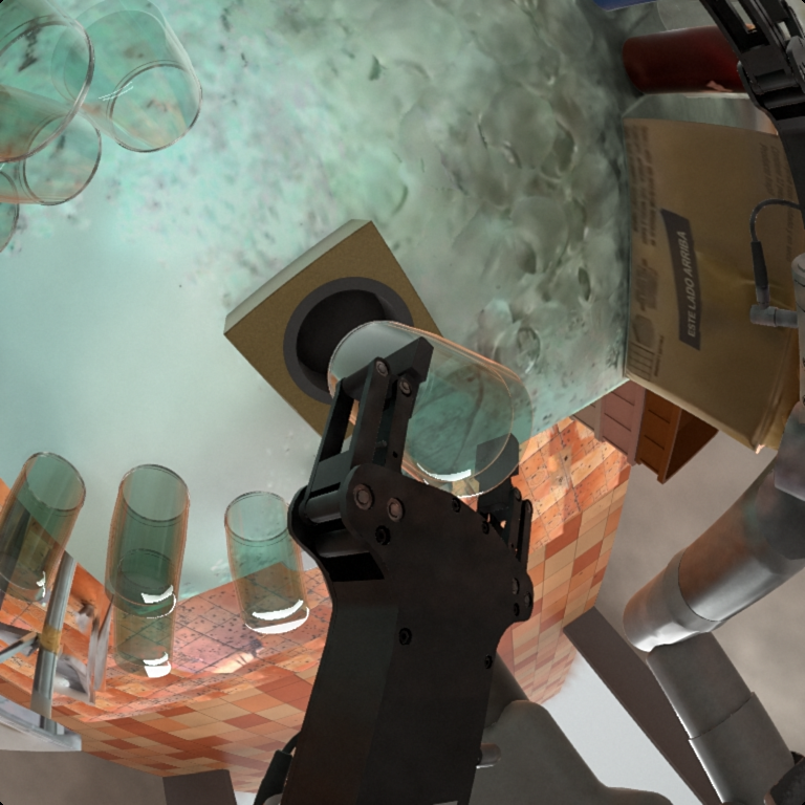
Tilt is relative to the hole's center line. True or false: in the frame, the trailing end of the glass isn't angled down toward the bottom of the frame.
True

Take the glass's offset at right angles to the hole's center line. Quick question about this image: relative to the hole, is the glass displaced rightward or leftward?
It's displaced rightward.

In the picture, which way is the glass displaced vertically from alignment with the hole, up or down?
Down
